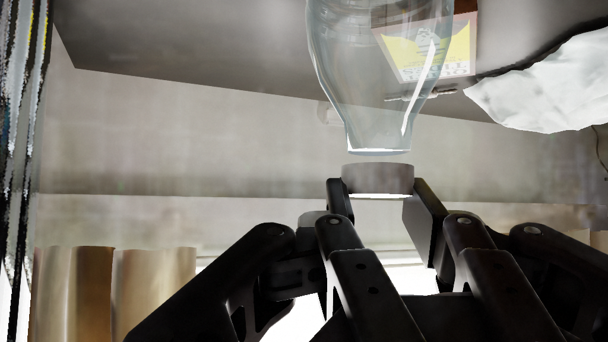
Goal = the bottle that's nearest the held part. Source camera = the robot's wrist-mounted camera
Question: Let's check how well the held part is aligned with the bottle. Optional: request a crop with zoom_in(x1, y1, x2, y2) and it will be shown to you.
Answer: zoom_in(320, 120, 430, 230)
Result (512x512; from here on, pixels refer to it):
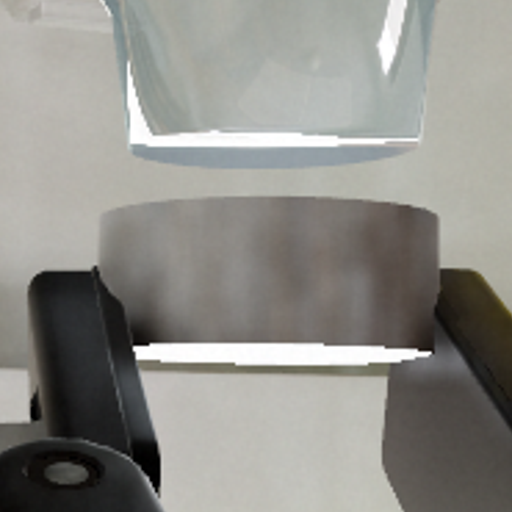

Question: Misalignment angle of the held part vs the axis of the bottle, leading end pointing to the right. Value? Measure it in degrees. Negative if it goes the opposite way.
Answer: 0.9

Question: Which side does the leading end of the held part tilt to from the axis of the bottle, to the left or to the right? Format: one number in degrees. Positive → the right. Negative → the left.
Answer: 0.9

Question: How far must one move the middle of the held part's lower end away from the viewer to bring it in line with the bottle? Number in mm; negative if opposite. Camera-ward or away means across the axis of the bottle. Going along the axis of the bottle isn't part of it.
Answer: -4

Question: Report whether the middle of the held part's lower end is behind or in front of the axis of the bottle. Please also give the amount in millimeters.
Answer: 4 mm behind

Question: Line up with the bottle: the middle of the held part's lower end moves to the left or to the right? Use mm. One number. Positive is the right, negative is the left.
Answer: 1

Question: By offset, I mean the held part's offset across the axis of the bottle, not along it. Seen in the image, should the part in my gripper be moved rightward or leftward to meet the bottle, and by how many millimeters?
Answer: Rightward, 1 mm

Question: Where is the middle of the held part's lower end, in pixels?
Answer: [265, 219]

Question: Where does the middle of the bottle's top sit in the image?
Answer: [273, 147]

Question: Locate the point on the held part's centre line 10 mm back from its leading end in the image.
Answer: [265, 332]

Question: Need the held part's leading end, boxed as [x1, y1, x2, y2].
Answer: [99, 196, 439, 238]

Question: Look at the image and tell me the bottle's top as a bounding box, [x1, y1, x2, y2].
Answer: [126, 122, 422, 169]

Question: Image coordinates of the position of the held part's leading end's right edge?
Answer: [438, 219]

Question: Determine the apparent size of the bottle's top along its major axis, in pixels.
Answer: 296

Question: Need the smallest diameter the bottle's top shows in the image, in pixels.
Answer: 47

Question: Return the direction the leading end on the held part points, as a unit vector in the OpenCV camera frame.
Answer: [0.02, -0.99, 0.12]

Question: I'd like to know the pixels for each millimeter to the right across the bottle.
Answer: 11.7

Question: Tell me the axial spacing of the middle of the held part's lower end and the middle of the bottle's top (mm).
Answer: 6

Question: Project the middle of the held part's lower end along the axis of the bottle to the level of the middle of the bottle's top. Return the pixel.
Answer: [264, 155]
